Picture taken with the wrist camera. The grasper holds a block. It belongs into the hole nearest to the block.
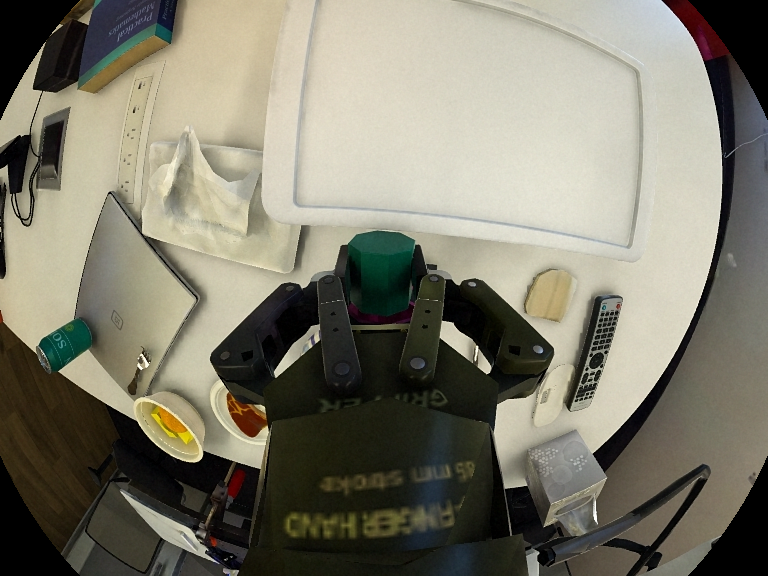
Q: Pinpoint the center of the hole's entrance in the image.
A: (383, 308)
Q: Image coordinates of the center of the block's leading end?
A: (381, 298)
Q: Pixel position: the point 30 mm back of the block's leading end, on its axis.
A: (382, 256)
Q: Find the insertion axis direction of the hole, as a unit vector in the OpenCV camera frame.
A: [-0.02, 0.95, 0.32]
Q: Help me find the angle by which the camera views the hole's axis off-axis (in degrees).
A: 67°
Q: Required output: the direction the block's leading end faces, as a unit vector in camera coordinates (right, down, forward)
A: [-0.02, 0.86, 0.51]
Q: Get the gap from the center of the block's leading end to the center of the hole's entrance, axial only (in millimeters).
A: 8 mm
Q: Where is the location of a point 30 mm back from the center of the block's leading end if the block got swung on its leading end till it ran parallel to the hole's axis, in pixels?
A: (382, 253)
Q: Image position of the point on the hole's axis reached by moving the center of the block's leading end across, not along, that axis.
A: (384, 297)
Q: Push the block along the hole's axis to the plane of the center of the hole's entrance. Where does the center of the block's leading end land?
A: (381, 309)
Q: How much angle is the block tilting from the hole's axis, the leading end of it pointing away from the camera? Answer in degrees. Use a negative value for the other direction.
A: 12
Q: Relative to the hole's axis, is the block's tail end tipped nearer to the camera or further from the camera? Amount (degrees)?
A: Nearer, 12°
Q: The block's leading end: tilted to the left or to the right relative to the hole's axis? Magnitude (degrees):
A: 0°
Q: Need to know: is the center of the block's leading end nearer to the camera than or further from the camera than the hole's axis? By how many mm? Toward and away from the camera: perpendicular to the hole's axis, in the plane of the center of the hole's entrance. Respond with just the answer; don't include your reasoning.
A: Nearer, 2 mm
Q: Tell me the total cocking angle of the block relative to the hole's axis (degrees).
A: 12°
